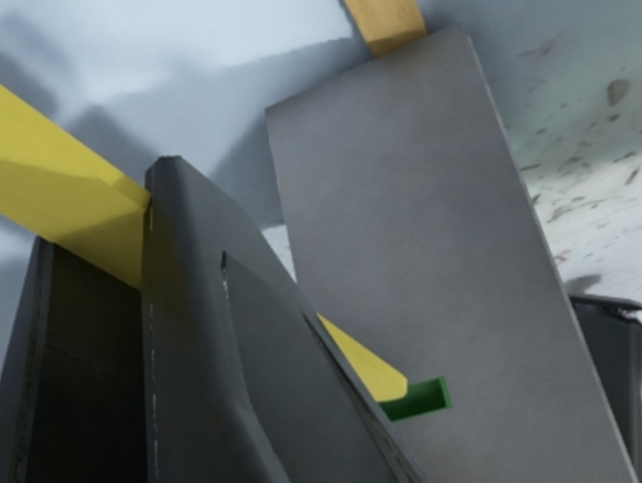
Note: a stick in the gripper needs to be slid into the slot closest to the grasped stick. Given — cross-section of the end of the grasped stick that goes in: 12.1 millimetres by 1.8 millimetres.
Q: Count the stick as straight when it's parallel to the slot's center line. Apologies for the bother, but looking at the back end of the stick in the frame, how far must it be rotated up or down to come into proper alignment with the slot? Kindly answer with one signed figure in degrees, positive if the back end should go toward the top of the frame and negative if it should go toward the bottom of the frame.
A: -6°
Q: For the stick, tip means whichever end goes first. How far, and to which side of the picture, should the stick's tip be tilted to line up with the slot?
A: 10° to the left
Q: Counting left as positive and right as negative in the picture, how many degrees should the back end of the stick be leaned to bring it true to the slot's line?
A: -10°
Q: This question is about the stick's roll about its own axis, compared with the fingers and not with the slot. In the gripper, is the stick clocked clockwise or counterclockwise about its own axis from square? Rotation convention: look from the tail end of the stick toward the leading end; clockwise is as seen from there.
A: Clockwise
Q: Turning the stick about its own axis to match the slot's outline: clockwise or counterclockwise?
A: Counterclockwise
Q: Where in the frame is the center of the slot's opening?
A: (397, 405)
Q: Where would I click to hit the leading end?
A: (381, 394)
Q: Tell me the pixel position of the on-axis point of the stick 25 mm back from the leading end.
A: (287, 336)
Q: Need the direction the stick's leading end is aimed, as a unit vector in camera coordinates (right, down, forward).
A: [0.58, 0.42, 0.70]
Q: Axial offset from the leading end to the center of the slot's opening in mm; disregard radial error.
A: 7.6 mm
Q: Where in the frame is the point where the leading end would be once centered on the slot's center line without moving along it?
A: (382, 395)
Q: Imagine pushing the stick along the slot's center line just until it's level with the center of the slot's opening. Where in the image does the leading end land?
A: (396, 404)
